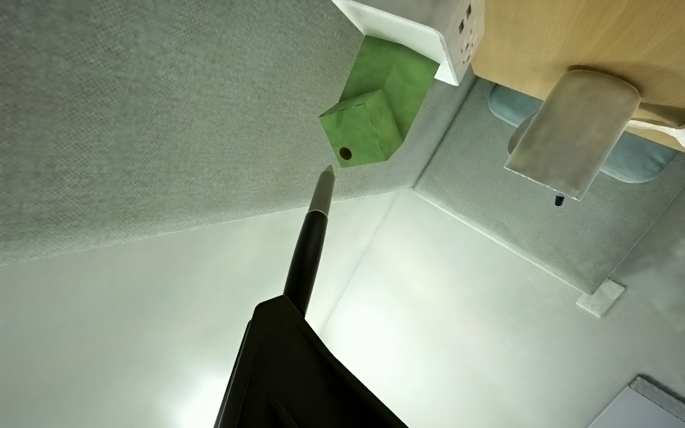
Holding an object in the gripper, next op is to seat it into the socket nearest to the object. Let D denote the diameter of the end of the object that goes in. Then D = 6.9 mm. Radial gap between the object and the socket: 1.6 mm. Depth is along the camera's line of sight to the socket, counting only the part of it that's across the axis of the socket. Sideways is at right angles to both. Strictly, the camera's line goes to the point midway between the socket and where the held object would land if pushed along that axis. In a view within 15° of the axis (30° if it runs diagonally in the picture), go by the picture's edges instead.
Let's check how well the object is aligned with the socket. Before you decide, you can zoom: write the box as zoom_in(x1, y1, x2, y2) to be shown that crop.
zoom_in(270, 120, 370, 220)
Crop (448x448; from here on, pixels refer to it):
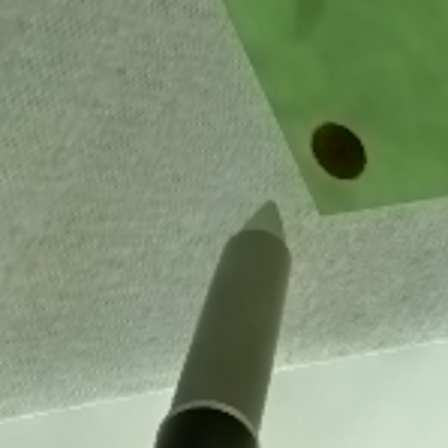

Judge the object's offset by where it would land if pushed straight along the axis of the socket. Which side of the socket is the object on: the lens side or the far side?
the far side

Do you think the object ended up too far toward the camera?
No

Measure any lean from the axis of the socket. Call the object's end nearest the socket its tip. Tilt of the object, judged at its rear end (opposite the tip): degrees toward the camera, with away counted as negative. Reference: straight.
24°

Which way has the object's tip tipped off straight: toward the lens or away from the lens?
Away from the lens, by 24°.

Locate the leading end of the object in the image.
(270, 206)

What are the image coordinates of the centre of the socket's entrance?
(338, 151)

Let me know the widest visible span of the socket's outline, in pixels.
63

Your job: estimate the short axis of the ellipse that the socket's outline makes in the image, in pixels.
46

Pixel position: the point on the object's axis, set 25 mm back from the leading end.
(251, 280)

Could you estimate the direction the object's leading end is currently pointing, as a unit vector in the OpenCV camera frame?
[0.08, -0.53, 0.84]

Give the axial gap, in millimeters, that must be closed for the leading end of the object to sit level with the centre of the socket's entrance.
16.8 mm

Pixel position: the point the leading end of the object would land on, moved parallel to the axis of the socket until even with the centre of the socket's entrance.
(326, 156)

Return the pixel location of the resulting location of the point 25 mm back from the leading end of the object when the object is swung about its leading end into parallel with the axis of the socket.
(178, 290)
